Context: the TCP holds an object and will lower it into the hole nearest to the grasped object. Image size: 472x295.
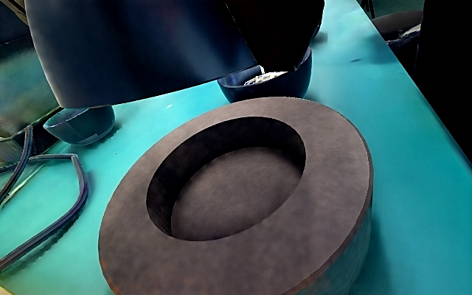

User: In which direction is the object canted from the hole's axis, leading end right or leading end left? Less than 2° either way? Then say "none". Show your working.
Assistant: Leading end at (179, 71)
10 mm back along its center line: (167, 34)
If it were straight, that would be at (161, 36)
The difference has a component of 5.9 px right
At about 3.66 px/mm, that's 5.9 / 3.66 = 1.6 mm
Its top leans asin(1.6 / 10) = 9° that way, so its leading end points left
Answer: Left
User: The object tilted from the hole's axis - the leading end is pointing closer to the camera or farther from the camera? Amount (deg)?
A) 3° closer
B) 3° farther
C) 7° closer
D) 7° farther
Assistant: C
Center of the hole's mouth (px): (221, 163)
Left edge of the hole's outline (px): (146, 201)
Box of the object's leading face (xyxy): [60, 46, 285, 110]
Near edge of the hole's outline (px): (252, 226)
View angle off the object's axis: 84°
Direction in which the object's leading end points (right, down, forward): [0.21, 0.86, 0.46]
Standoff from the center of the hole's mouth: 37.5 mm
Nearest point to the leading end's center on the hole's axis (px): (175, 73)
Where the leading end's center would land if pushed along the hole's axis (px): (223, 161)
